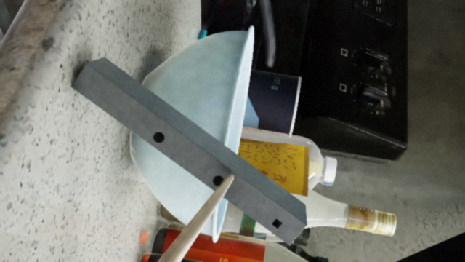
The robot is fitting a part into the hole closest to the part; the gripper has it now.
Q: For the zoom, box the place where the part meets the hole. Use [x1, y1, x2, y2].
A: [180, 130, 280, 230]
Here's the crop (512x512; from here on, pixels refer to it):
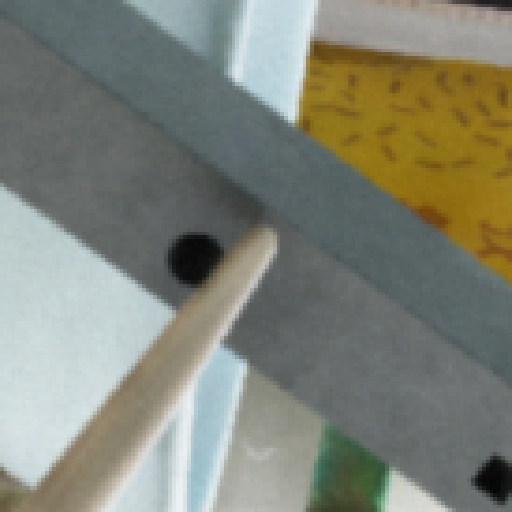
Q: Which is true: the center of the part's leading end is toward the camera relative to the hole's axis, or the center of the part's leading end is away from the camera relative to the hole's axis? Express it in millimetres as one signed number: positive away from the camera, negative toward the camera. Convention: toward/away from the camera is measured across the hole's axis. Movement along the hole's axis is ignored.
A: -5.7
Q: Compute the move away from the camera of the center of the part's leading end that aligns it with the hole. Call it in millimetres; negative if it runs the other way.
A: 5.7
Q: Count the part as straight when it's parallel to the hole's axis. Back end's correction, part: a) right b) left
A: a
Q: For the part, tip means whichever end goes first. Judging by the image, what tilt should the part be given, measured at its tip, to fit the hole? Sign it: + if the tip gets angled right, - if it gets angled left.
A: -6°
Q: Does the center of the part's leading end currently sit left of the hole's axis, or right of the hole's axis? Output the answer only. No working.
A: Right
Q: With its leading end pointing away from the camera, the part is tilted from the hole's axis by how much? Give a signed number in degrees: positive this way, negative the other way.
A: 1
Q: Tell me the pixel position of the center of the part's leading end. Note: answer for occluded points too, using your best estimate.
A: (263, 237)
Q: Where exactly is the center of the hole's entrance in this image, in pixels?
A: (196, 260)
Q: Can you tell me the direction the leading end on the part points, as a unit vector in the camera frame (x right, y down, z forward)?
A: [0.20, -0.20, 0.96]
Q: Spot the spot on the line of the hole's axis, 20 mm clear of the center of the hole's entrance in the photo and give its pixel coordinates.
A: (170, 328)
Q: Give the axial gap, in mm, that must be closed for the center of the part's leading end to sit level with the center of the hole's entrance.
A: 2.0 mm
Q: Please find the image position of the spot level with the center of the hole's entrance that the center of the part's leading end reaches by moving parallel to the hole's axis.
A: (265, 231)
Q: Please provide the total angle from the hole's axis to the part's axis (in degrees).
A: 6°
